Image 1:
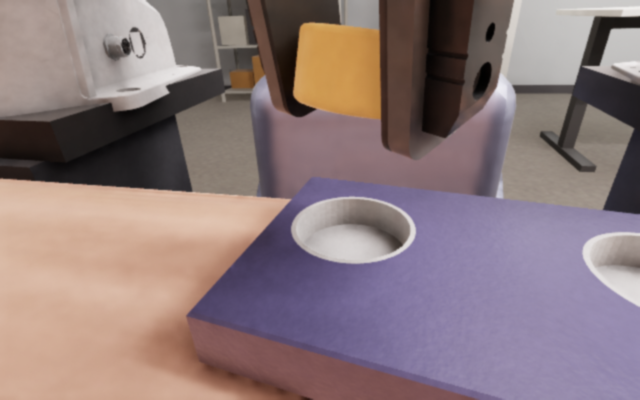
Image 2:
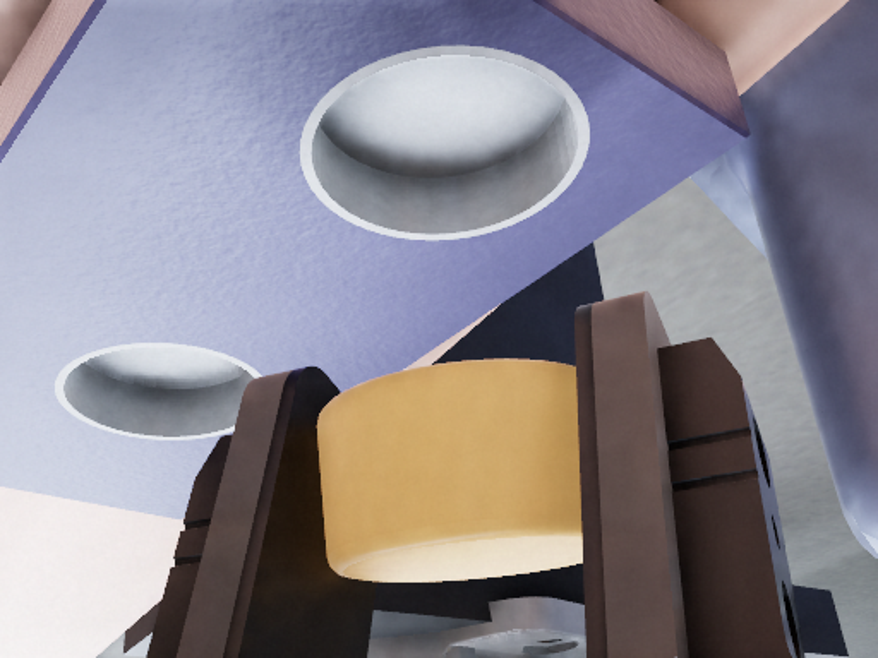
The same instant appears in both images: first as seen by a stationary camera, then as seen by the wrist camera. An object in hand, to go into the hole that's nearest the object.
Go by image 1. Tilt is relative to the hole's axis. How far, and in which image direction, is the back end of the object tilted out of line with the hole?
9° to the right
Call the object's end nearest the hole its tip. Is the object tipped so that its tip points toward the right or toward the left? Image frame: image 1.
Its tip points toward the left.
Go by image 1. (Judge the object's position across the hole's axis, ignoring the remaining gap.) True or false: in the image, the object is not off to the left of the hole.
True
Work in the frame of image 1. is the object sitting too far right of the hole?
yes
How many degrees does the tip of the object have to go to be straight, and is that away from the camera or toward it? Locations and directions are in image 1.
5°, away from the camera
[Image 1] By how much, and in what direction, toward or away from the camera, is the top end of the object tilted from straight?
5° away from the camera
